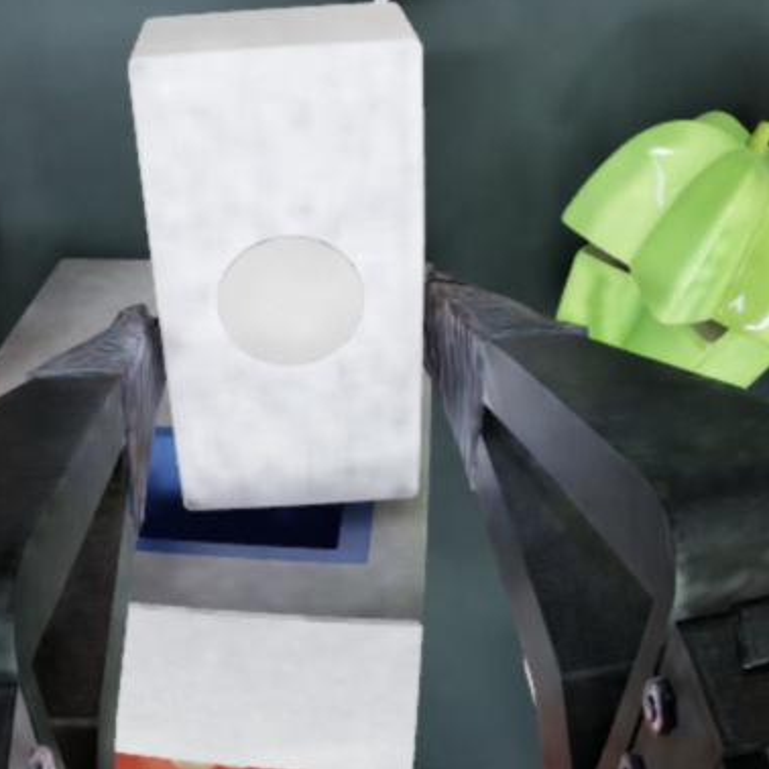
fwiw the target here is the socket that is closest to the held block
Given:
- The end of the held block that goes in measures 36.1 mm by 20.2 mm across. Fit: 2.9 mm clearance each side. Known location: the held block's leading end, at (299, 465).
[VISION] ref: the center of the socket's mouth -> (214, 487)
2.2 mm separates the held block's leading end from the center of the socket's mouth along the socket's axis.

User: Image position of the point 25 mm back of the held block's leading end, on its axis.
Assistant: (292, 333)
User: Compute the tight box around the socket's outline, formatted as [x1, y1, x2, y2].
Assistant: [67, 433, 351, 549]
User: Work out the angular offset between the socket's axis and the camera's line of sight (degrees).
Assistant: 50.6
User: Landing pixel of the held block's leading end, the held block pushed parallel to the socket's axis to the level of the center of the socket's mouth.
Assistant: (300, 476)
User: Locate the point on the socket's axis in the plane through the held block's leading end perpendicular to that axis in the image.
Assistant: (213, 477)
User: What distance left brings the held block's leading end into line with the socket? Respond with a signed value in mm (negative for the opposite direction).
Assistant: +14
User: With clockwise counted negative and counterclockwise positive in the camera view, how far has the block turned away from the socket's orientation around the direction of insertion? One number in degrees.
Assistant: +9.0°
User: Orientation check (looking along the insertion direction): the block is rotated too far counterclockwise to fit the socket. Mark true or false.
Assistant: True
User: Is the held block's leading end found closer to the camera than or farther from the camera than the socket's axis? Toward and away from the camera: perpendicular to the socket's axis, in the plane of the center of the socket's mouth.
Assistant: Farther
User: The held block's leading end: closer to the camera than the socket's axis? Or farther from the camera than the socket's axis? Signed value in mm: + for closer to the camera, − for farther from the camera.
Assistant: -1
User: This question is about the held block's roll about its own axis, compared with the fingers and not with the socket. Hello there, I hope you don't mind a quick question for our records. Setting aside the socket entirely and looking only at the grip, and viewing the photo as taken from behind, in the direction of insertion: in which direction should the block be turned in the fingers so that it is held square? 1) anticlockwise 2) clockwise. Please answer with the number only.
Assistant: 1
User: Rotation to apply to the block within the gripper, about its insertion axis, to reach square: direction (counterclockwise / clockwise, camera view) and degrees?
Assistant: counterclockwise, 1.6°
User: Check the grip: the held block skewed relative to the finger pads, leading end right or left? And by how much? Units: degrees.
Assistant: 0.8° right
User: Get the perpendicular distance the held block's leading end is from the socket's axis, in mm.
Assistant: 14
